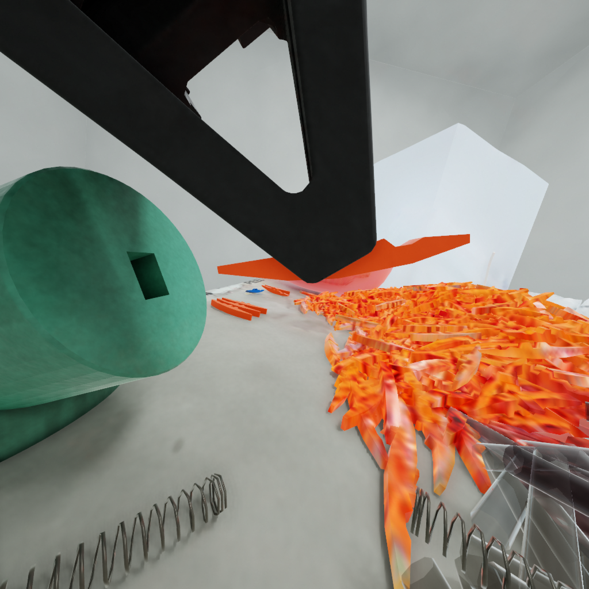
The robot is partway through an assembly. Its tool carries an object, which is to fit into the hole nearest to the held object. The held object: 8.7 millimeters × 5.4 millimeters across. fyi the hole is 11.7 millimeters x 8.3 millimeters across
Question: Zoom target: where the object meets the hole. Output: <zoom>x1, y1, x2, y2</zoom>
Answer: <zoom>50, 190, 310, 450</zoom>
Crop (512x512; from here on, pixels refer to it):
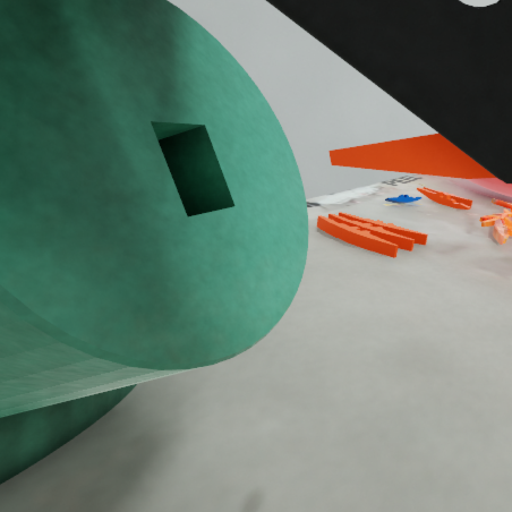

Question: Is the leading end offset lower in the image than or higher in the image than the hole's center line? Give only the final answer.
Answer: Lower

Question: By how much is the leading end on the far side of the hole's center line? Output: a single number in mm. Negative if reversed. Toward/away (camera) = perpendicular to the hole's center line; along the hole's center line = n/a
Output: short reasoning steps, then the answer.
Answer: Leading end at x=341, y=158, hole at x=196, y=167
Gap along the axis ≈ 20.9 mm
Pushed straight in, it lands at x=176, y=208
Its miss has a component of 37.1 px nearer to the camera
Scale that way ≈ 6.38 px/mm
Offset = 37.1 / 6.38 = 5.8 mm
Answer: -5.8

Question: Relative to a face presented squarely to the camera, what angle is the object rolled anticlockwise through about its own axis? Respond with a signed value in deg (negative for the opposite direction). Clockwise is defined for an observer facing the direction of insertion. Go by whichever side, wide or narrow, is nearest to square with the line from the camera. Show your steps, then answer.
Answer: Across its leading end, its midline runs from x=339, y=149 to x=342, y=166
Square to the camera, that would run from x=339, y=149 to x=342, y=166
So it's rolled about 0°
Answer: 0
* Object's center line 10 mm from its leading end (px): x=429, y=145
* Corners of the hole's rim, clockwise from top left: x=150, y=121, x=204, y=124, x=235, y=206, x=187, y=216
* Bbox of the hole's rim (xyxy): [150, 121, 235, 216]
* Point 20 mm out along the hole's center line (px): x=340, y=122
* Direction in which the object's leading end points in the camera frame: [-0.99, 0.12, 0.10]
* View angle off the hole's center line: 51 deg
